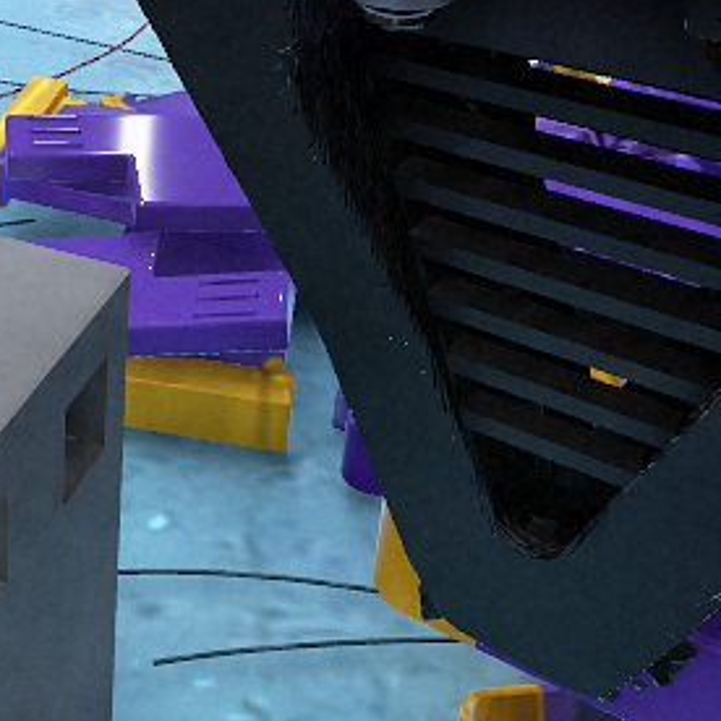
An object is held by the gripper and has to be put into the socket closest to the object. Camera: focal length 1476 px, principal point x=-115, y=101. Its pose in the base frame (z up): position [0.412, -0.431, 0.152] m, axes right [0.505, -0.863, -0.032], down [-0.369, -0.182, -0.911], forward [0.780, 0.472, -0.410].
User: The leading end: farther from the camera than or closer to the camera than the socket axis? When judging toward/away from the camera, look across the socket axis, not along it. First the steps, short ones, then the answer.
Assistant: Leading end at x=383, y=517, socket at x=86, y=429
Gap along the axis ≈ 31.0 mm
Pushed straight in, it lands at x=75, y=421
Its miss has a component of 12.7 px closer to the camera
Scale that way ≈ 3.01 px/mm
Offset = 12.7 / 3.01 = 4.2 mm
So: Closer
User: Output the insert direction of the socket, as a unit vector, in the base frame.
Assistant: [0.00, 1.00, 0.00]
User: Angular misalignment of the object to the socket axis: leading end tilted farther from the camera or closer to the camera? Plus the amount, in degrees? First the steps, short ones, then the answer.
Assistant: If it were straight, the object would be seen about 83° from end-on
It's seen about 75° from end-on
Its back end leans 83 - 75 = 8° closer to the camera, so its leading end points farther from the camera
So: 8 deg farther
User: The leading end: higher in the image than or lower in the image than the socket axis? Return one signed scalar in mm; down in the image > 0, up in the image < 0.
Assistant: -0.4
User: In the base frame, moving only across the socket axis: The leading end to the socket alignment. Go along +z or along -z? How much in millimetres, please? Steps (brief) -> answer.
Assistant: Move down in the image ≈ 0.4 mm, along [-0.63, 0.00, -0.78]
Move farther from the camera ≈ 4.2 mm, along [0.78, 0.00, -0.63]
z: 0.4 × -0.78 + 4.2 × -0.63 = -3.0 mm
So: 3.0 mm -z
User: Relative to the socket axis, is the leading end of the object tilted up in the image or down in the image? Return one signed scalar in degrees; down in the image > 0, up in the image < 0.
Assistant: -7
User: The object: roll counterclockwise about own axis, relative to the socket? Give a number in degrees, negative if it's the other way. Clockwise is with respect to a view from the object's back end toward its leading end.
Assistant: 0
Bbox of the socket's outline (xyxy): [63, 354, 107, 507]
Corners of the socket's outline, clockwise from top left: x=107, y=354, x=104, y=448, x=63, y=507, x=65, y=409
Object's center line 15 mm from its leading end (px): x=549, y=590
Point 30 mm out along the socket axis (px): x=377, y=520
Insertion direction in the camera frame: [-0.86, -0.18, 0.47]
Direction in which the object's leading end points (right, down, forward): [-0.76, -0.26, 0.60]
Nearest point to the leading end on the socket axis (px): x=387, y=523
